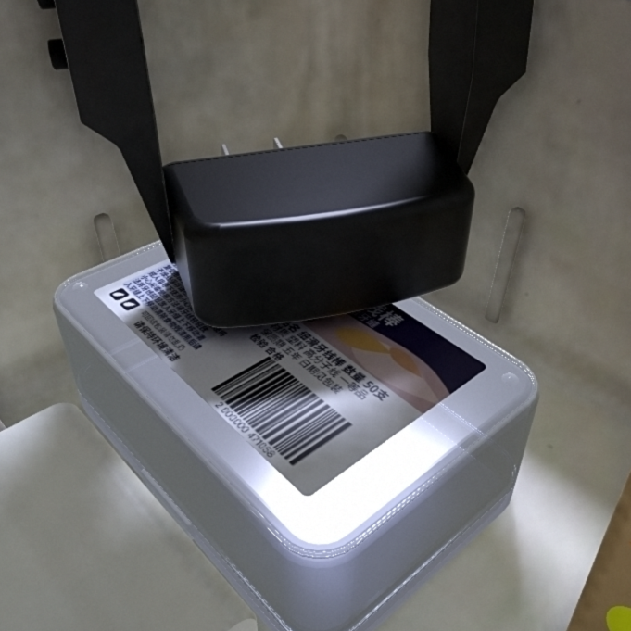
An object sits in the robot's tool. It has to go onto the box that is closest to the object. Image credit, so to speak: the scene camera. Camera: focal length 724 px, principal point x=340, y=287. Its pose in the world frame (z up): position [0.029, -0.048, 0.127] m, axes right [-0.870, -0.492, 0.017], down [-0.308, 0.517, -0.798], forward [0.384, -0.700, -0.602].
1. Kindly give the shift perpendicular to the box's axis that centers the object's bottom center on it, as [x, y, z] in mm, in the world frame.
[-0.7, 17.9, 0.0]
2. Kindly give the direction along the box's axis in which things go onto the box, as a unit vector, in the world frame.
[0.00, 0.00, -1.00]
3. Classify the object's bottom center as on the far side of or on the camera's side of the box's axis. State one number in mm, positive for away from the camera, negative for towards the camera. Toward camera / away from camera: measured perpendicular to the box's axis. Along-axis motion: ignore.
+15.4
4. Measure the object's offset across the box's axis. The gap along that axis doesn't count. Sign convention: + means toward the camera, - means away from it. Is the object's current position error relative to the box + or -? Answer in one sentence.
The error is -.
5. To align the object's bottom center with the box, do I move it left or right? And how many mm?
9.1 mm left
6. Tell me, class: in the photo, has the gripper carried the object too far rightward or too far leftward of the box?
It has carried it too far rightward.
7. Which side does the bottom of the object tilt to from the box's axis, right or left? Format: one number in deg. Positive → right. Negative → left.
0
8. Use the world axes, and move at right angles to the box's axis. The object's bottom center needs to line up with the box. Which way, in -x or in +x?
-x
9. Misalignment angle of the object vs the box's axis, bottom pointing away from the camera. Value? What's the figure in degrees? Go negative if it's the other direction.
+1
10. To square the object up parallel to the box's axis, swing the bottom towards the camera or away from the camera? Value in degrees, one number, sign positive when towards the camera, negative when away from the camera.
+1
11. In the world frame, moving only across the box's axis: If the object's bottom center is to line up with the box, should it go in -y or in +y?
+y
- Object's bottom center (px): x=322, y=273
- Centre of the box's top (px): x=279, y=329
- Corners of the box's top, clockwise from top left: x=37, y=285, x=261, y=194, x=558, y=379, x=314, y=576
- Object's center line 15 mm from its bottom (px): x=323, y=213
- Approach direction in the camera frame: [-0.02, 0.80, 0.60]
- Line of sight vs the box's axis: 50 degrees
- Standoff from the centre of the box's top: 2.3 mm
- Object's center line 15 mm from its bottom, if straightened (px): x=323, y=213
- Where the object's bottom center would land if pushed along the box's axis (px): x=322, y=281
